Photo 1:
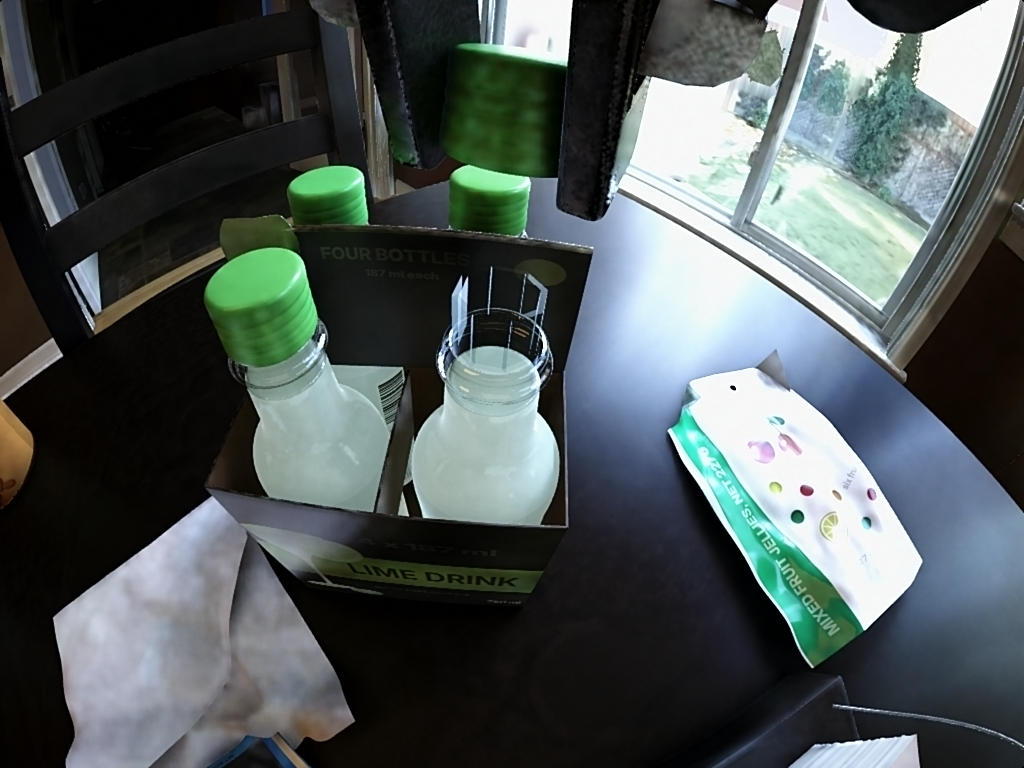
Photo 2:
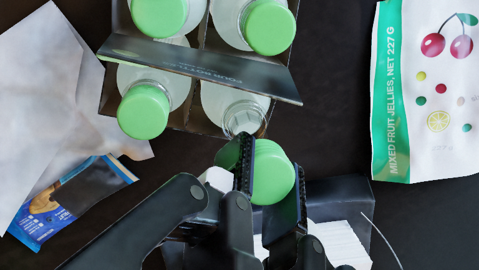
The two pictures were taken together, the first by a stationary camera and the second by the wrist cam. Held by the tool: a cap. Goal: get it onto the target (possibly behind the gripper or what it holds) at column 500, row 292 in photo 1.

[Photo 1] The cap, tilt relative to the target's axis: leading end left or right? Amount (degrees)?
4 degrees left
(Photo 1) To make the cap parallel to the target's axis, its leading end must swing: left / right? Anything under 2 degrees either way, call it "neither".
Right
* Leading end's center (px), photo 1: (513, 151)
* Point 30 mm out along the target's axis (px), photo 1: (513, 156)
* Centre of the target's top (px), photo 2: (249, 136)
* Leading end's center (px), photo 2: (258, 162)
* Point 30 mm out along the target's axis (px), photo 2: (258, 162)
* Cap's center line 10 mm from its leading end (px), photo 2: (263, 173)
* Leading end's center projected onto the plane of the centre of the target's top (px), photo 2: (249, 136)
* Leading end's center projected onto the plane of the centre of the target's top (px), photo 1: (500, 291)
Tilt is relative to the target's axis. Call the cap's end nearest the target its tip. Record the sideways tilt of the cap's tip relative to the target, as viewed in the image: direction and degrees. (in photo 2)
Left, 4°
